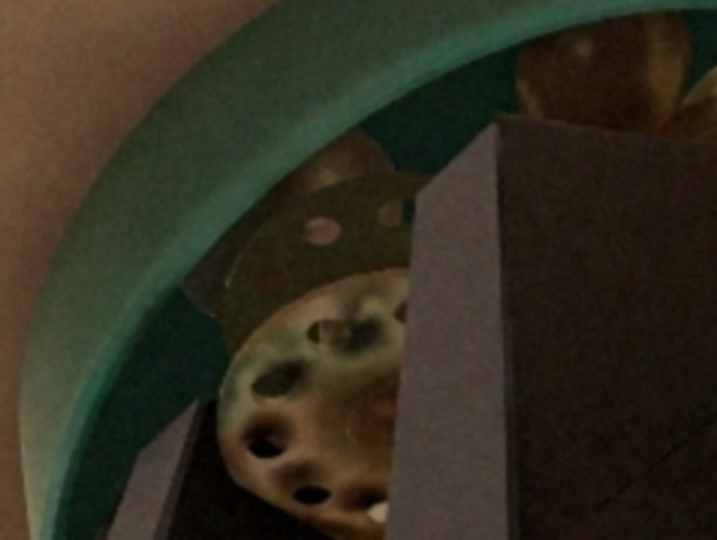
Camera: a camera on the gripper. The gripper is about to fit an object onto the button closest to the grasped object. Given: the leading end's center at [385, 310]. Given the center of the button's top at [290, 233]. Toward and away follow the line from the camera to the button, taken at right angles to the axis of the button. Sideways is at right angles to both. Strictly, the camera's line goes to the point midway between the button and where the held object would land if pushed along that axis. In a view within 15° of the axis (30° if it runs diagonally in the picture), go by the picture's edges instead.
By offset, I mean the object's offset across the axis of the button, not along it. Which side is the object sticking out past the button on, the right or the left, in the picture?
right

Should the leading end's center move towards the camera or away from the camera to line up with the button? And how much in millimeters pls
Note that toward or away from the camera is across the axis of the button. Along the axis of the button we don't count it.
Away, 0.5 mm

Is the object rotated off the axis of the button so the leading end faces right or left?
Right

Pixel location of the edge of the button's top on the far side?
[344, 317]

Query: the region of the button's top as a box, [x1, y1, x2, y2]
[169, 120, 406, 337]

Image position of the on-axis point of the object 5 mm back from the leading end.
[391, 360]

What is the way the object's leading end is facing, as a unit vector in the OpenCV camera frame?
[-0.03, -0.44, 0.90]

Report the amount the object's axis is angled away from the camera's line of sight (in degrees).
37.6 degrees

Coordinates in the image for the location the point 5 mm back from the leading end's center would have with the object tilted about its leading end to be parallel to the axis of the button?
[413, 352]

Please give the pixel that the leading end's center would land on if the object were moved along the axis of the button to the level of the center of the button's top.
[318, 208]
